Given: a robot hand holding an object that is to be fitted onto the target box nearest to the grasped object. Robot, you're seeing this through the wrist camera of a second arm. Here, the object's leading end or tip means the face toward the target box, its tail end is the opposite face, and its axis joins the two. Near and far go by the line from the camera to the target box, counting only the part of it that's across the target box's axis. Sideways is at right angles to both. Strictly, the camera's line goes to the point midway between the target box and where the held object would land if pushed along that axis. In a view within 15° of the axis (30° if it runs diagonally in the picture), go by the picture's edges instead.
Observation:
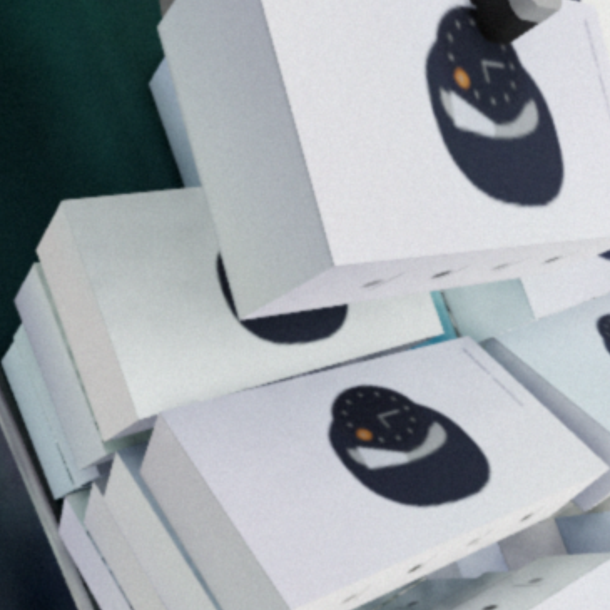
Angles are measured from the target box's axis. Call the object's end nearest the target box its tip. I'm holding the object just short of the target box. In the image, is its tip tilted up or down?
Up
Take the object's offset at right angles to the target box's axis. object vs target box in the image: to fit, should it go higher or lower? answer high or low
low
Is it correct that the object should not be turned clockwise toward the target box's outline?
Yes
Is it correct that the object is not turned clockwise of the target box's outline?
No
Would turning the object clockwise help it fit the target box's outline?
No.
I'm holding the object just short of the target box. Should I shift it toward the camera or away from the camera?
I should shift it toward the camera.
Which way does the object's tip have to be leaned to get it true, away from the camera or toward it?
Away
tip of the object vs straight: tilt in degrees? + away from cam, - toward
-2°
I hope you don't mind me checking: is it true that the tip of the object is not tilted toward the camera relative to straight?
No
